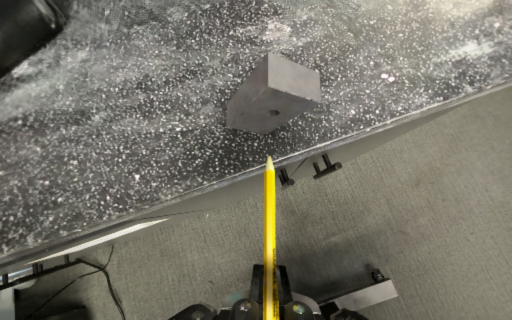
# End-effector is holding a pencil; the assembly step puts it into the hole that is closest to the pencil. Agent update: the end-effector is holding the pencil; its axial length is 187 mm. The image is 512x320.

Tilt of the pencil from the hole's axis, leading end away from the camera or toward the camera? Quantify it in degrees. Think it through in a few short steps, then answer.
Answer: If it were straight, the pencil would be seen about 77° from end-on
It's seen about 79° from end-on
Its rear end leans 79 - 77 = 2° away from the camera, so its leading end points toward the camera
So: 2° toward

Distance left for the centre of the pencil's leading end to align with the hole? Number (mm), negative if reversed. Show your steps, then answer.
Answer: Leading end at [269, 155], hole at [272, 113]
Gap along the axis ≈ 30.5 mm
Pushed straight in, it lands at [269, 115]
Its miss has a component of 3.3 px left
Scale that way ≈ 1.38 px/mm
Offset = 3.3 / 1.38 = 2.4 mm
So: -2.4

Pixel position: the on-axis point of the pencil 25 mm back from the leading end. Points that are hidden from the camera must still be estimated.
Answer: [269, 191]

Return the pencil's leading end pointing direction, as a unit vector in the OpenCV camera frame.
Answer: [0.01, -0.99, 0.16]
